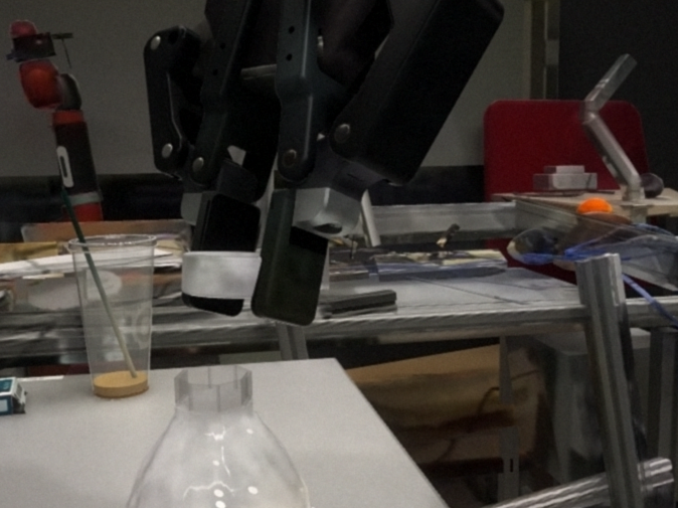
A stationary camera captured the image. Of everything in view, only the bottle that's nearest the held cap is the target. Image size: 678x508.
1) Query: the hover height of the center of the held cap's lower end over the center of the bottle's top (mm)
27 mm
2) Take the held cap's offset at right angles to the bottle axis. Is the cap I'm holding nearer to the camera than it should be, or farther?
It's nearer than it should be.
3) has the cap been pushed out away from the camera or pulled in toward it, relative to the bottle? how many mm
pulled in toward the camera, 6 mm
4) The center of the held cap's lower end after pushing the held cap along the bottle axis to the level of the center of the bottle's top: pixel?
(233, 379)
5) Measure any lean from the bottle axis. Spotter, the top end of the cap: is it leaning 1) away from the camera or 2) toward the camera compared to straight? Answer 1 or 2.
1
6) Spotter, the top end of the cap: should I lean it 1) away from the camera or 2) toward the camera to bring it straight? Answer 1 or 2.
2
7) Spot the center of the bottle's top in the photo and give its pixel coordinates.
(213, 374)
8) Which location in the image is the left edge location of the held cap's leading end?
(181, 292)
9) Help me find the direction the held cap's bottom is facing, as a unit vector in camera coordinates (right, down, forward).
[-0.03, 1.00, 0.03]
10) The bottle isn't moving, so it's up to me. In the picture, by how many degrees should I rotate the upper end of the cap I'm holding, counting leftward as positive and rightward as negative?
4°
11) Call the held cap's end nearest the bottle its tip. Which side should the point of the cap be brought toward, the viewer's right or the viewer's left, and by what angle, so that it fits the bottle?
The viewer's right, 4°
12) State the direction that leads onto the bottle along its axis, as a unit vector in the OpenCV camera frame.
[0.02, 0.99, 0.12]
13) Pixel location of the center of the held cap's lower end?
(230, 293)
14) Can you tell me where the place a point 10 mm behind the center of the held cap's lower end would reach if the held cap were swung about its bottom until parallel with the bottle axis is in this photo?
(229, 260)
